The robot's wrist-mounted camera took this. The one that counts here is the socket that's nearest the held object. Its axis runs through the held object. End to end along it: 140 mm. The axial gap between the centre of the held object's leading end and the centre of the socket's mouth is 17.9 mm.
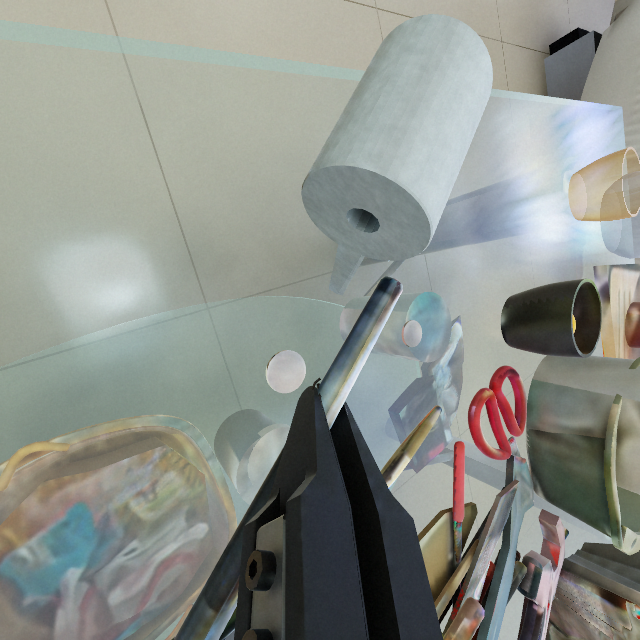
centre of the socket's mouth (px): (362,221)
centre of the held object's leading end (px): (394,279)
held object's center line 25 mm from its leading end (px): (352,356)
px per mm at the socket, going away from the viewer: 1.8
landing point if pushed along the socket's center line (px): (416,228)

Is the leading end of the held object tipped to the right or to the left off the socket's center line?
right

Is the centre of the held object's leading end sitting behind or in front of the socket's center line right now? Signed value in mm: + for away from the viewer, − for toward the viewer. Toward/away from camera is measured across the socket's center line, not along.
-7.1

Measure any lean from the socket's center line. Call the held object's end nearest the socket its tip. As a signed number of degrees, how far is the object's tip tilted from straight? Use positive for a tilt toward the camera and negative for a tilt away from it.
+16.2°
